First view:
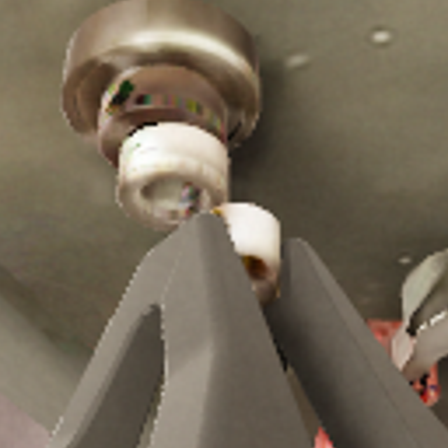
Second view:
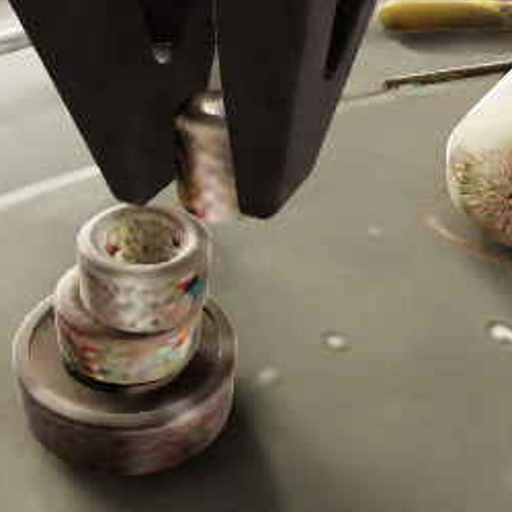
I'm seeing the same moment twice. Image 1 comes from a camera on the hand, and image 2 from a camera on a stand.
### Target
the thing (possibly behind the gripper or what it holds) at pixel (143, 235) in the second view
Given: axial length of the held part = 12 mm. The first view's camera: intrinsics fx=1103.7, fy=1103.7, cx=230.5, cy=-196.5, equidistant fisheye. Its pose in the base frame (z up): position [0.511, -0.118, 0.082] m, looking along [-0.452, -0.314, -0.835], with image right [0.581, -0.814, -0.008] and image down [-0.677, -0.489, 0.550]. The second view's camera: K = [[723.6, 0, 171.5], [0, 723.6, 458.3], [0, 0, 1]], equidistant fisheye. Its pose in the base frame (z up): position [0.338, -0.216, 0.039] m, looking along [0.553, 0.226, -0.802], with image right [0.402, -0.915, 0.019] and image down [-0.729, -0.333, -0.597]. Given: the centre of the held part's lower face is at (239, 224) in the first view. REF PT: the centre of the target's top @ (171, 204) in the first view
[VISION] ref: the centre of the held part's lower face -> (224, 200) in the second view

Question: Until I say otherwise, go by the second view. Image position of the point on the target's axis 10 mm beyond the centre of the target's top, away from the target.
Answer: (143, 161)
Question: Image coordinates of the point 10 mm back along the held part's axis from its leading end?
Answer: (224, 123)
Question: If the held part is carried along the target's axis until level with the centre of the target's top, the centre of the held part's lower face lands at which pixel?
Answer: (222, 226)
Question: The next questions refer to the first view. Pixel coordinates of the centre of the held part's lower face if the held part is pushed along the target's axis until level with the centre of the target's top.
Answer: (239, 203)
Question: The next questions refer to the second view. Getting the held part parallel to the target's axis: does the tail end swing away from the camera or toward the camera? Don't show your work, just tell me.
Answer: Toward
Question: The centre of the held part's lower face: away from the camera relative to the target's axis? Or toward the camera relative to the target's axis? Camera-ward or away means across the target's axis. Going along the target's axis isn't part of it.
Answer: Away
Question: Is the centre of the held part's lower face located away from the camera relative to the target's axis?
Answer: Yes
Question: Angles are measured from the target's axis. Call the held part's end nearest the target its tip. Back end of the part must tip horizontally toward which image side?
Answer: Right
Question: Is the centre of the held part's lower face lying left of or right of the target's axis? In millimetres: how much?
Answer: 9.2 mm right
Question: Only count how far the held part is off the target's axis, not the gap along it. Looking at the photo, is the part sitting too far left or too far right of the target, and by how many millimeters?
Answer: Too far right, 9.2 mm
